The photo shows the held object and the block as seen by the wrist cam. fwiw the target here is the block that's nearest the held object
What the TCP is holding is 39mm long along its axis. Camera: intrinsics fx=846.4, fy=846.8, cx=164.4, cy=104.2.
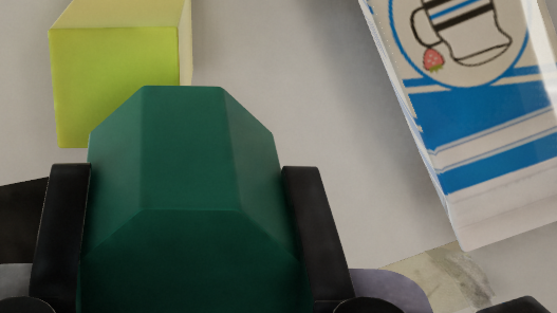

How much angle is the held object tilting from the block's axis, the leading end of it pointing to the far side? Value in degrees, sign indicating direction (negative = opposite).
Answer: -10
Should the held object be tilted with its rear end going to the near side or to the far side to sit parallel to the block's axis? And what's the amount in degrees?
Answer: Near side, 10°
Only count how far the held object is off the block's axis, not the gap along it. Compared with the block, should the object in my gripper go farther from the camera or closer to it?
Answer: It should go closer to the camera.
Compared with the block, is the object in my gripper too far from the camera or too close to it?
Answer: It's too far from the camera.
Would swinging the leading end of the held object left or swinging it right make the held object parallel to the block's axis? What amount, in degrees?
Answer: Right, 8°
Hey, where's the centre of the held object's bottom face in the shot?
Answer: (181, 164)
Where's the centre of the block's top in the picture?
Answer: (115, 90)
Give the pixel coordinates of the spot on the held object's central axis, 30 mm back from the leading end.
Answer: (187, 262)
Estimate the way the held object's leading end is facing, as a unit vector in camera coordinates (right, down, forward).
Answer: [-0.02, -0.51, 0.86]
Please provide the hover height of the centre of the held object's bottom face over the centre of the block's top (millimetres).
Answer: 22.5 mm
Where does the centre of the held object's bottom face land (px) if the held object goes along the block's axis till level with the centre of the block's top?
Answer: (186, 125)
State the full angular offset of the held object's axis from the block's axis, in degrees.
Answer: 13°
